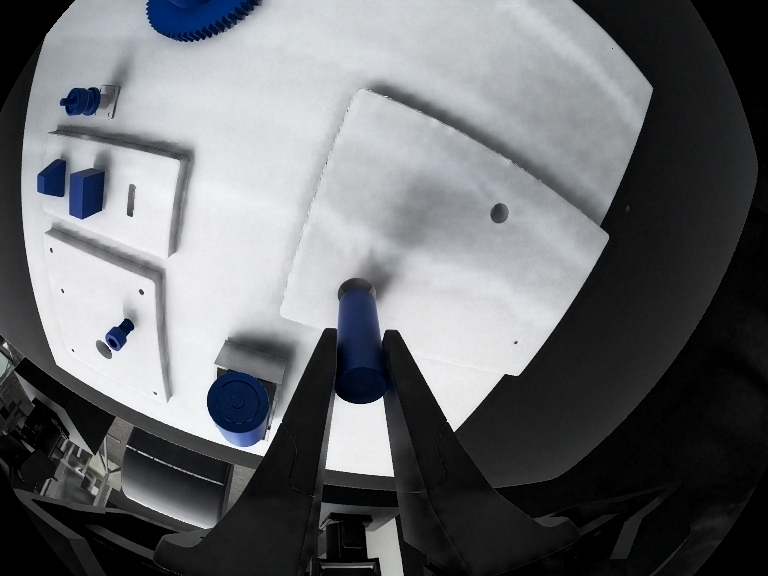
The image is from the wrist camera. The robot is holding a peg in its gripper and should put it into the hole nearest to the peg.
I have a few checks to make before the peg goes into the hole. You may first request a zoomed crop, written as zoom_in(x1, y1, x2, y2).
zoom_in(250, 270, 440, 460)
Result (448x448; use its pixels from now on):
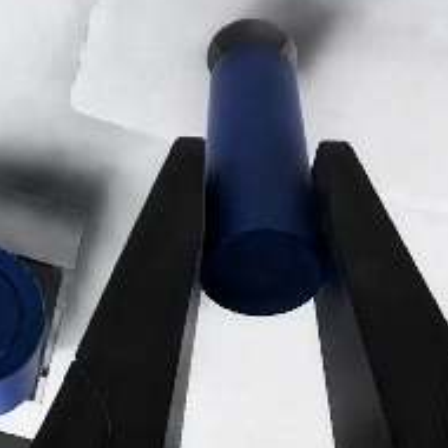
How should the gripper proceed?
Shift the peg 2.1 mm to the near side. Then push it straight in.
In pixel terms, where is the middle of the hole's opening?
x=252, y=59
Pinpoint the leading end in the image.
x=253, y=82
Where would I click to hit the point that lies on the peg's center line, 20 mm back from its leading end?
x=255, y=145
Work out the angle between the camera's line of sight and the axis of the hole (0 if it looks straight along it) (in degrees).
30
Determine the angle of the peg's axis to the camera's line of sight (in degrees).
30
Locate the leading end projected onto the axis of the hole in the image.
x=252, y=72
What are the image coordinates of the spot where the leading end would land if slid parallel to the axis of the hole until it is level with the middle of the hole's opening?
x=252, y=68
